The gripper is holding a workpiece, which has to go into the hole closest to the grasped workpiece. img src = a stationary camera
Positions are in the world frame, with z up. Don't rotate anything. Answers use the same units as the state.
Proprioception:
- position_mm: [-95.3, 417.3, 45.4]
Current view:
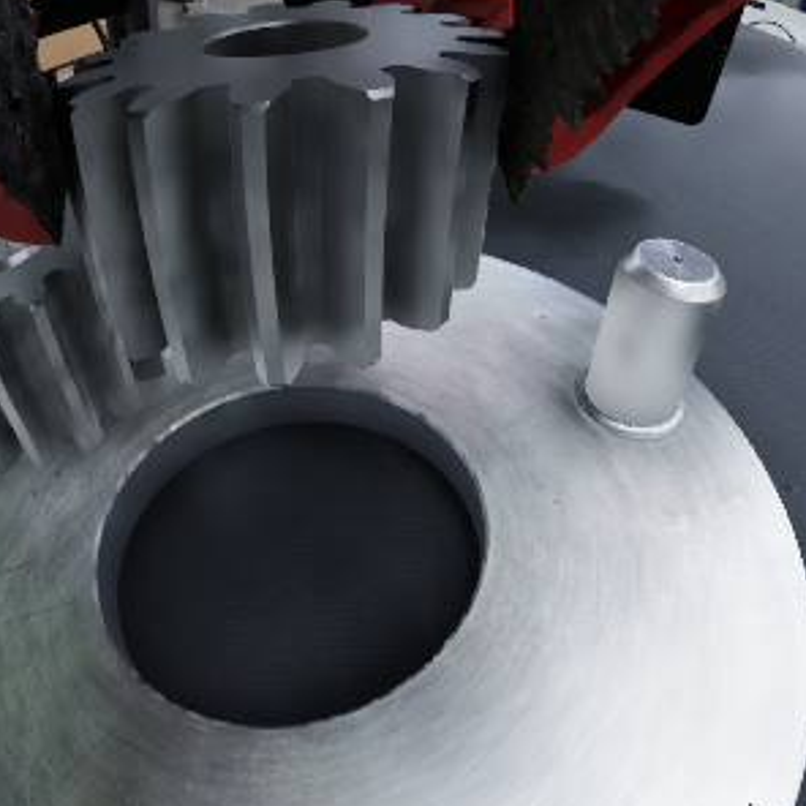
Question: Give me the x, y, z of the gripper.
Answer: [-95.3, 417.3, 45.4]
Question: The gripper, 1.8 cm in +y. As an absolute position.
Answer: [-95.3, 435.3, 45.4]
